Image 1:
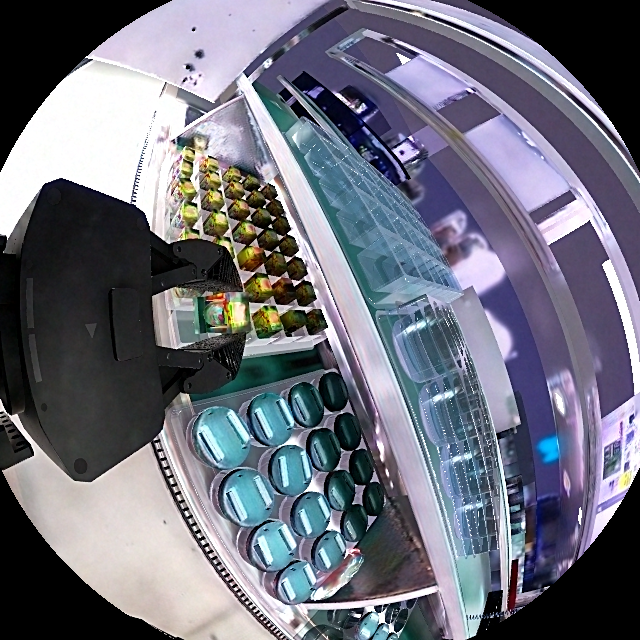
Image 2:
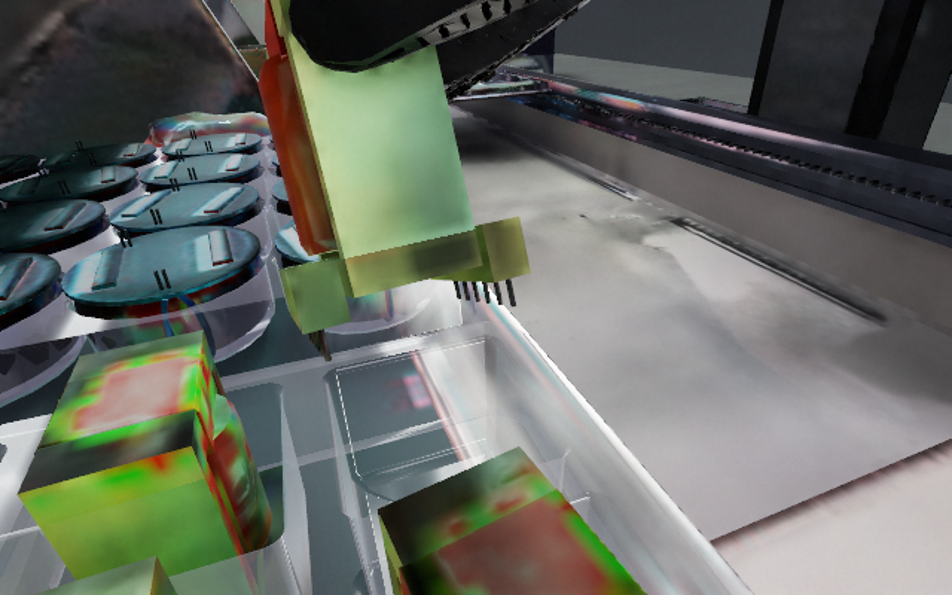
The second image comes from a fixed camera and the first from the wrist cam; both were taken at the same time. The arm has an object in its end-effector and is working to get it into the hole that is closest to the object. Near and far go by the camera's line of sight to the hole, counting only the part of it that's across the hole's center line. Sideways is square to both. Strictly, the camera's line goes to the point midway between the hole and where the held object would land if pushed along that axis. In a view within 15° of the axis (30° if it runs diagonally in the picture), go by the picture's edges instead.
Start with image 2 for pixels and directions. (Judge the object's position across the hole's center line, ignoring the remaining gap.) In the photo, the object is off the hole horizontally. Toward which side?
The left side
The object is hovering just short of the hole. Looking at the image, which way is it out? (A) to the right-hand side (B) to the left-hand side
B
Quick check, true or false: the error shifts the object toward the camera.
True
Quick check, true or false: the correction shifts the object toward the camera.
False
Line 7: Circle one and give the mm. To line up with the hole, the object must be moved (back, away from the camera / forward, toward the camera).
Back, away from the camera, 1.1 mm
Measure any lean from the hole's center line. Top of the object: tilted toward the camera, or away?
Away
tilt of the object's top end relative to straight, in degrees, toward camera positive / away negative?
-22.5°
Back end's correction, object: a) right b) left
a
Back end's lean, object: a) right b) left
b
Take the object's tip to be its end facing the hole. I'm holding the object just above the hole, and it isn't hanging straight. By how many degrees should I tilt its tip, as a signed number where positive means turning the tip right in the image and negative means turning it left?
-7.4°
